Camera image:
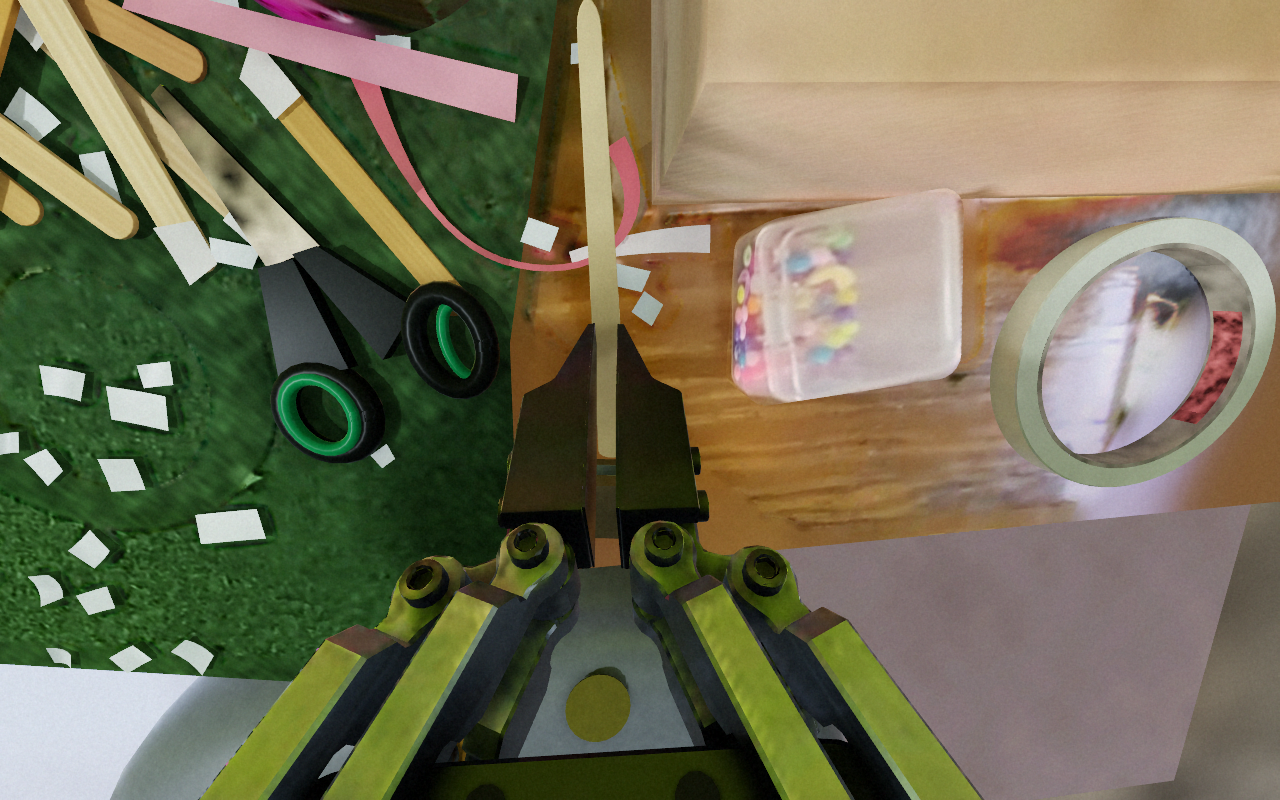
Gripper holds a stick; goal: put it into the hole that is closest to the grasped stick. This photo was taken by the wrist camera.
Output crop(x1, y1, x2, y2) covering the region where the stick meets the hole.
crop(530, 350, 690, 510)
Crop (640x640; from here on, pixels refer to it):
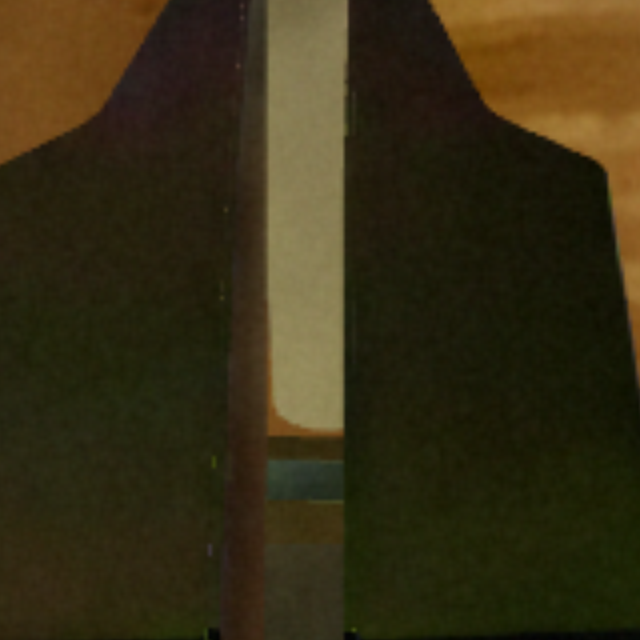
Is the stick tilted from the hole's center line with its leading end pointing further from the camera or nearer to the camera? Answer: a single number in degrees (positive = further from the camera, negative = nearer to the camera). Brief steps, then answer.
If it were straight, the stick would be seen about 39° from end-on
It's seen about 44° from end-on
Its rear end leans 44 - 39 = 5° further from the camera, so its leading end points nearer to the camera
Answer: -5
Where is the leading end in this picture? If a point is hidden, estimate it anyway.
[334, 423]
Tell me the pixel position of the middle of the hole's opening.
[282, 479]
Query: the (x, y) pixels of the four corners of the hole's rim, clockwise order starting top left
[214, 459], [354, 462], [352, 500], [208, 497]
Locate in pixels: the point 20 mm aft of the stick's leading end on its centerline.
[323, 235]
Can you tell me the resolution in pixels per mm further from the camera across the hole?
9.9
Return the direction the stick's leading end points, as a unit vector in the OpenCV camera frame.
[0.00, 0.78, 0.63]
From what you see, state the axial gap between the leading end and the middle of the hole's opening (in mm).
3.1
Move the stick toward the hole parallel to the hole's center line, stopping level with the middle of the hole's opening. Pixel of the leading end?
[335, 447]
